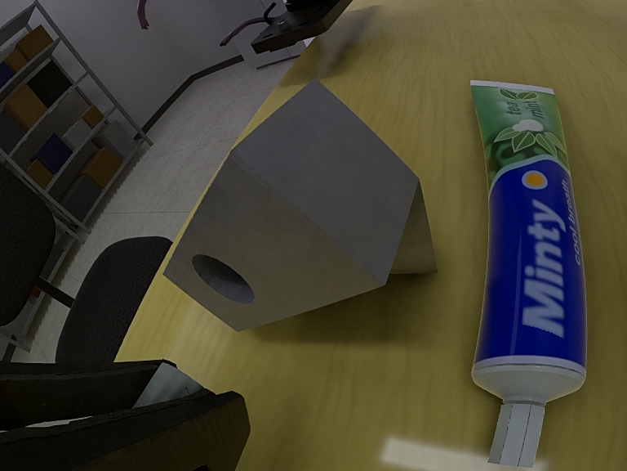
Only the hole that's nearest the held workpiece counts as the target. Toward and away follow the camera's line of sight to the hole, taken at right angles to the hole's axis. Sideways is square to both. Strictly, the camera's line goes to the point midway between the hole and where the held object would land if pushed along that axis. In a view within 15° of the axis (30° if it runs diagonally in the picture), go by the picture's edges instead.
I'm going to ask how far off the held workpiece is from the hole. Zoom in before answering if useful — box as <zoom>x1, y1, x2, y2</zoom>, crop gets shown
<zoom>100, 190, 350, 440</zoom>
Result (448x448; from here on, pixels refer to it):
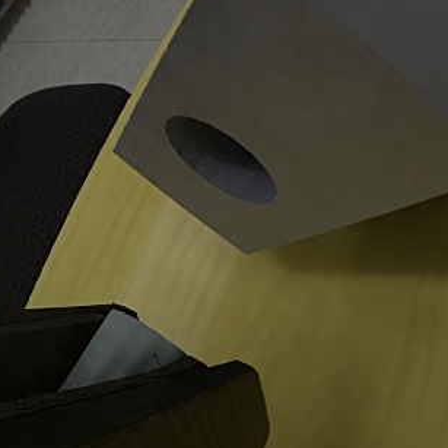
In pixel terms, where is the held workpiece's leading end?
(169, 352)
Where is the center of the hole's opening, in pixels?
(219, 162)
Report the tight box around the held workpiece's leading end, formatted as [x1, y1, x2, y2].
[113, 306, 228, 393]
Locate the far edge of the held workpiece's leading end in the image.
(161, 357)
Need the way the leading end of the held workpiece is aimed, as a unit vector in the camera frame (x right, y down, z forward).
[0.43, -0.60, 0.68]
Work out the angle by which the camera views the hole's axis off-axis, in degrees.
68 degrees
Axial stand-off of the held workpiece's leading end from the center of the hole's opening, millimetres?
28.9 mm
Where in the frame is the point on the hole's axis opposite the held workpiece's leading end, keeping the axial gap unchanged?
(113, 319)
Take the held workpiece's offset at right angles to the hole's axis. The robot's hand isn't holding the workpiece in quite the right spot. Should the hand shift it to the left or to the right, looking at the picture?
It should shift it to the left.
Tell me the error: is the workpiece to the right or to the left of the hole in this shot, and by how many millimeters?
To the right, 8.4 millimeters
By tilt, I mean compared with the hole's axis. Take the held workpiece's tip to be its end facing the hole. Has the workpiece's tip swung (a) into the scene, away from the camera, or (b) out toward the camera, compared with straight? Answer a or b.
a
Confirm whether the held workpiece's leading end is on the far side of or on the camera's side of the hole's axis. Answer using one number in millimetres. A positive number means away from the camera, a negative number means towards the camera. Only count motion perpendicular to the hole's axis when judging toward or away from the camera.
-9.3
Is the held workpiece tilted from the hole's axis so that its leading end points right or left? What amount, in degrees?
Right, 4 degrees
